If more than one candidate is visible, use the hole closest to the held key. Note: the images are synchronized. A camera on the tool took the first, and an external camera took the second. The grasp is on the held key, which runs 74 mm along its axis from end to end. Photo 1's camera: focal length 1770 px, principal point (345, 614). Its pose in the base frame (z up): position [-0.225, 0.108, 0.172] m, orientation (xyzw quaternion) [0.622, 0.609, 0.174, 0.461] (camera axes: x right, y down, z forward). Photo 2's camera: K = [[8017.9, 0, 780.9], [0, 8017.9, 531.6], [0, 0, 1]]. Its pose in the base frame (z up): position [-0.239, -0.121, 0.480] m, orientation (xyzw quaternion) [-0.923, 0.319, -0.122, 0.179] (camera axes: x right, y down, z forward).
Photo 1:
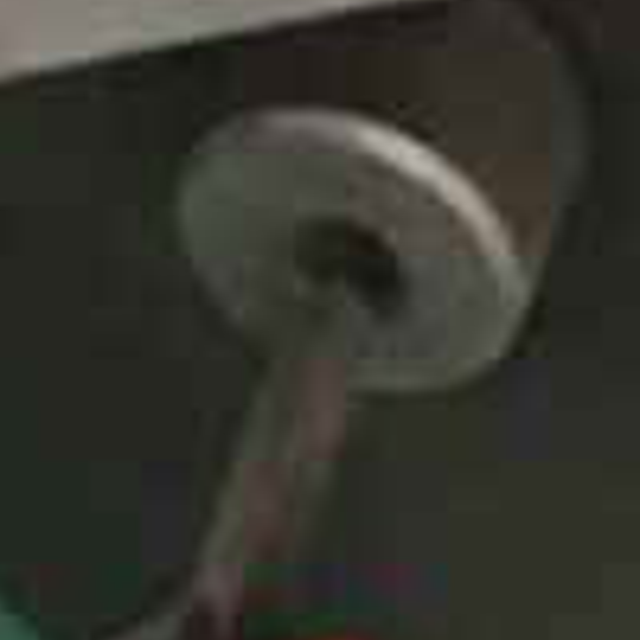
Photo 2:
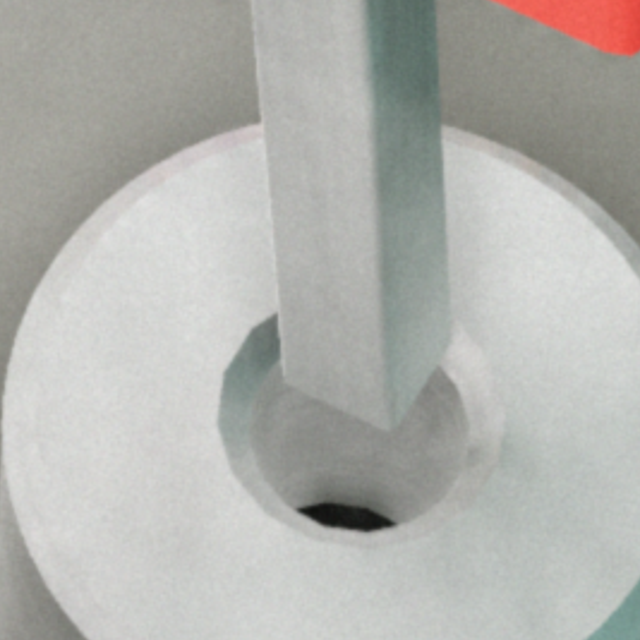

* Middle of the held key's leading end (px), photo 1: (336, 305)
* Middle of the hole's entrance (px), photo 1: (339, 271)
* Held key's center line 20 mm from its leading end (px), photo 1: (295, 430)
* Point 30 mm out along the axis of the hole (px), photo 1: (244, 458)
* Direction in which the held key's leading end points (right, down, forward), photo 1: [0.22, -0.79, 0.57]
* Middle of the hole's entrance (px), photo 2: (361, 417)
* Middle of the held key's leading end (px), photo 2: (367, 362)
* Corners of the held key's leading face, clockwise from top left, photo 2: (343, 286), (456, 339), (392, 439), (278, 385)
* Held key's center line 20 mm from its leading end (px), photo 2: (356, 189)
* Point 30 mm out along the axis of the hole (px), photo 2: (394, 200)
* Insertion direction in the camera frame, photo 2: [-0.11, 0.41, 0.91]
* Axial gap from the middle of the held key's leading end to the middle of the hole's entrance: 5 mm
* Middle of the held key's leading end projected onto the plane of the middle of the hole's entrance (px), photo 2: (363, 394)
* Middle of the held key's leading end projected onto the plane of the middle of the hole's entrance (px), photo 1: (350, 279)
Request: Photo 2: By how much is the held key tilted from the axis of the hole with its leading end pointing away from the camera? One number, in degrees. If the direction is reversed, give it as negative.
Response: -5
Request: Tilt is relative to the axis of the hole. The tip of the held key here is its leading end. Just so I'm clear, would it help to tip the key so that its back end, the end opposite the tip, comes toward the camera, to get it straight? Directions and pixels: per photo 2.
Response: Yes
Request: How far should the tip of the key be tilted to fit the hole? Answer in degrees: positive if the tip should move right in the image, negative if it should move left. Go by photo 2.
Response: -6°
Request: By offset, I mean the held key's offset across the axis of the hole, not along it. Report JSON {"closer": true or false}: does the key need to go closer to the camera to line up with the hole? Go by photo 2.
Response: {"closer": true}
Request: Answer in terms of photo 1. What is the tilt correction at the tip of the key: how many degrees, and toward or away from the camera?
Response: 5° toward the camera
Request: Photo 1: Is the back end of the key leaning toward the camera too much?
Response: Yes
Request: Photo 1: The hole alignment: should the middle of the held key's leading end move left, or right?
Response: Left
